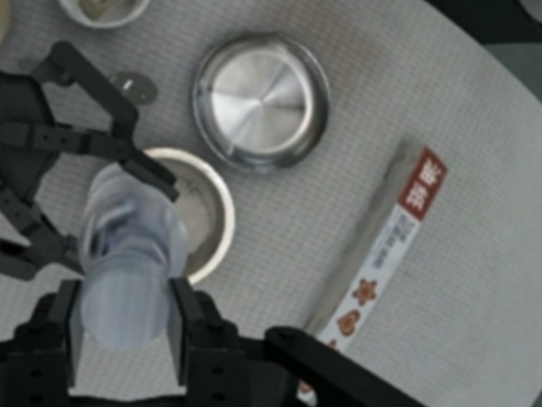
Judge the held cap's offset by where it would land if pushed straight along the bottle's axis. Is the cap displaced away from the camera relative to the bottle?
No
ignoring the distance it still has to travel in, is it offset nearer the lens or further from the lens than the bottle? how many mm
nearer the lens, 4 mm
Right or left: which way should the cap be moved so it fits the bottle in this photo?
right
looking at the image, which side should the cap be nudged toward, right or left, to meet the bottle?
right
